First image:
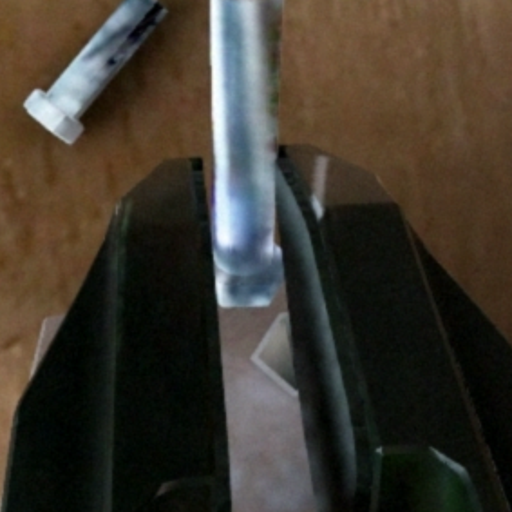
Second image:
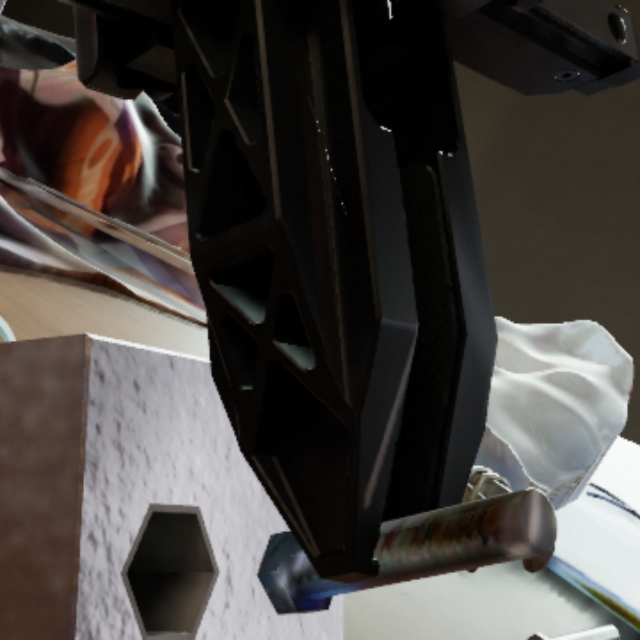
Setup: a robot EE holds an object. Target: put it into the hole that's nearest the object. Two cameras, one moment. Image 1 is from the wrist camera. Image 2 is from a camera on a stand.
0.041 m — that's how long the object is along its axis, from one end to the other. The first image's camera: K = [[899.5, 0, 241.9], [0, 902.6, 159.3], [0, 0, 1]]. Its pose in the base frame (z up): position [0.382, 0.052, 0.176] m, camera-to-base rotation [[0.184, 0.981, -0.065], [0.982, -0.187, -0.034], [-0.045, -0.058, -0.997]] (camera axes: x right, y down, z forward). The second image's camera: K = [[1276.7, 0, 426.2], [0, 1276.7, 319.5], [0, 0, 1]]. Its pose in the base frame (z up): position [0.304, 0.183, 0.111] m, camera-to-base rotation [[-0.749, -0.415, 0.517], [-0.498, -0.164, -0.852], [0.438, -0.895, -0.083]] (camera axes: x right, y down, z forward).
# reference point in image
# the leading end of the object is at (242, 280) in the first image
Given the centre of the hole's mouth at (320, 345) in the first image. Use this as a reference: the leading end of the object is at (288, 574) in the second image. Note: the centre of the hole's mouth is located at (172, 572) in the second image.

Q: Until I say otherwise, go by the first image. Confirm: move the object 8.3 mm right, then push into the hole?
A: Not yet. Swing the object's back end 11° left and 10° away from the camera, pivoting on its leading end. Then make that move, and push it straight in.

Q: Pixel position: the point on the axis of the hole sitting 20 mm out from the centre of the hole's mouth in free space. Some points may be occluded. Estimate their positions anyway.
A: (297, 218)

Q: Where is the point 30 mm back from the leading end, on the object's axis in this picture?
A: (247, 76)

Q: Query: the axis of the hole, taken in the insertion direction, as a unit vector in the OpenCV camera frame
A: [0.18, 0.88, 0.44]

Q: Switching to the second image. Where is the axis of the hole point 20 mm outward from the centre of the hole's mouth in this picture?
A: (299, 574)

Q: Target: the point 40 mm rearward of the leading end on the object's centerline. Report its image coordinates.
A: (533, 521)

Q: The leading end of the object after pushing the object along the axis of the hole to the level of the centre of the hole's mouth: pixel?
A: (213, 573)

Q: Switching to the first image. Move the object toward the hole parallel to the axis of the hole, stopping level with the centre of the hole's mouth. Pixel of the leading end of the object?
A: (259, 356)

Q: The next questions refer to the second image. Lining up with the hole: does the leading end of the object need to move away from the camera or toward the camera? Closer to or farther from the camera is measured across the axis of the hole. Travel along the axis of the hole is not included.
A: toward
